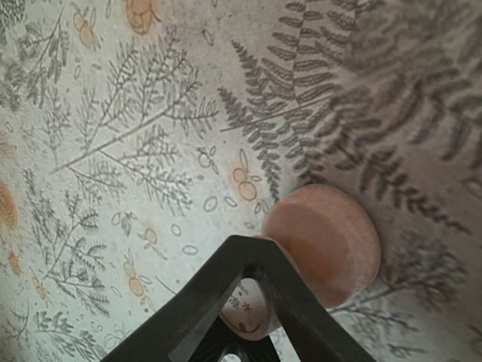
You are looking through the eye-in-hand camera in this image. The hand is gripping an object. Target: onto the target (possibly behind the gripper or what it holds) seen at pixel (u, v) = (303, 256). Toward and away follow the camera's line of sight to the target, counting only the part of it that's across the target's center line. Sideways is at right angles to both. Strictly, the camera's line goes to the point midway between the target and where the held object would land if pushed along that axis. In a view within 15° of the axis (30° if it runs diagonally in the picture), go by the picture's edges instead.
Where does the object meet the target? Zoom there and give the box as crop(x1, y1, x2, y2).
crop(220, 160, 420, 360)
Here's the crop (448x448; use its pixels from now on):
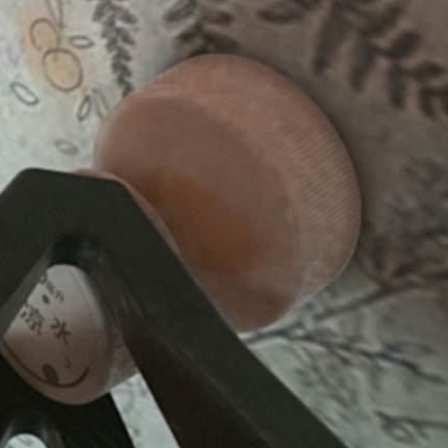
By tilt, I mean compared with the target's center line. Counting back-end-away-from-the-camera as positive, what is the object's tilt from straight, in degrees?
2 degrees
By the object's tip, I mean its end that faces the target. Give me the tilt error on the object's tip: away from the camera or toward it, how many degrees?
Toward the camera, 2°
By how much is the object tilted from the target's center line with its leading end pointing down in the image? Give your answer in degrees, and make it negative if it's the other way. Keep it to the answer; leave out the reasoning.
+3
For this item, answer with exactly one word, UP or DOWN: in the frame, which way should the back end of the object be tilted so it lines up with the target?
DOWN
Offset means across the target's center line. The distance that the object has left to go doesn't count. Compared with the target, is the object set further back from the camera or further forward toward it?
Further back
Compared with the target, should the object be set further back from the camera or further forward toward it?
Further forward
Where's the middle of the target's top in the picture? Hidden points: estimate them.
(187, 215)
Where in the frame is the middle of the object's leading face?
(113, 264)
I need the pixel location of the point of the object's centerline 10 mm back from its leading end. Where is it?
(62, 293)
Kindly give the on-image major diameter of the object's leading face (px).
209
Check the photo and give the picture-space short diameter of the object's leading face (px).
123
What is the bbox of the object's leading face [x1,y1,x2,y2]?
[43, 167, 191, 359]
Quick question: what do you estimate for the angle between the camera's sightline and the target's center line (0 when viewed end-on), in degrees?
47
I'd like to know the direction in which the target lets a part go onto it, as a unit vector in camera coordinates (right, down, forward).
[0.68, -0.32, 0.66]
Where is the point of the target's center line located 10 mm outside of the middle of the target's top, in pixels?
(143, 245)
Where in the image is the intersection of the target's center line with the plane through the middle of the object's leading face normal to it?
(139, 247)
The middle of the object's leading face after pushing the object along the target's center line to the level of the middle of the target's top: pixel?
(160, 232)
